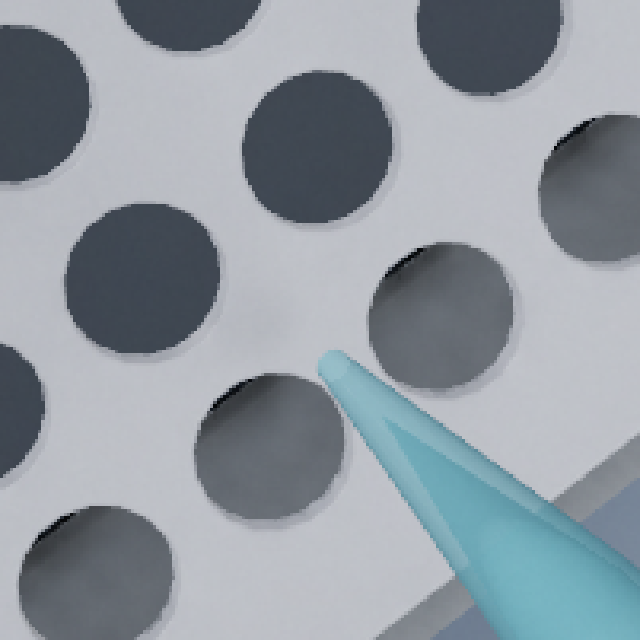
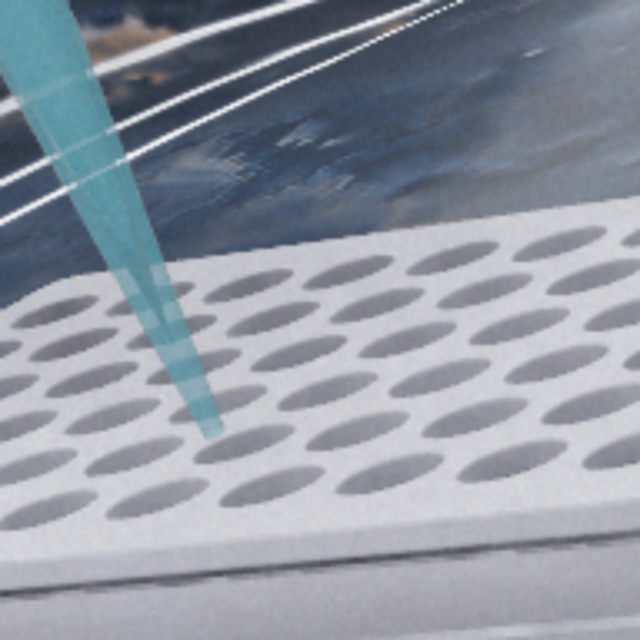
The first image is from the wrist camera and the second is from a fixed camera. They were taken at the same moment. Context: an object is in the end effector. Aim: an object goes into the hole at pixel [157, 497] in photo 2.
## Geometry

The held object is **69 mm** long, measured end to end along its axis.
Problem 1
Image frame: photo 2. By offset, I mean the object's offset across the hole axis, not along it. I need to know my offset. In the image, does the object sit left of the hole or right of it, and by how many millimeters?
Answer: Right of it, 5.3 mm

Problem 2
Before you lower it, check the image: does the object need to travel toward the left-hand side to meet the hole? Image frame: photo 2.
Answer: Yes

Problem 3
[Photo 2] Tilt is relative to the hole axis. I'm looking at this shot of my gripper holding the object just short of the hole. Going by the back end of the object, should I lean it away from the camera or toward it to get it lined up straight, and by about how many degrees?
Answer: Away from the camera, 9°

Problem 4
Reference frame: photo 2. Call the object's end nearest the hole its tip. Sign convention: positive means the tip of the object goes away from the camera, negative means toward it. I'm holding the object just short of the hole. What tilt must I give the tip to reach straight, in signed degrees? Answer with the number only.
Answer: -9

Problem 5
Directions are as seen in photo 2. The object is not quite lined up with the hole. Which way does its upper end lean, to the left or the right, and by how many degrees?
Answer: To the left, 6°

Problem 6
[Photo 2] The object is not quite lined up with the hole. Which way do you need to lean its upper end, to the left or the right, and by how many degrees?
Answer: To the right, 6°

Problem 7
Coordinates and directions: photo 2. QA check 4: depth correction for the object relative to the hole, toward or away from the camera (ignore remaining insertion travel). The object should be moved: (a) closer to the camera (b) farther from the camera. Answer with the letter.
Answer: b

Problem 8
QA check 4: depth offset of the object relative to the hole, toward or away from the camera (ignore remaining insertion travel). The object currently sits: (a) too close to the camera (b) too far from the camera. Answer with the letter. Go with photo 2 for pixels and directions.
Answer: a

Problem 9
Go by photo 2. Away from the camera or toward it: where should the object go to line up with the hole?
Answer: Away from it
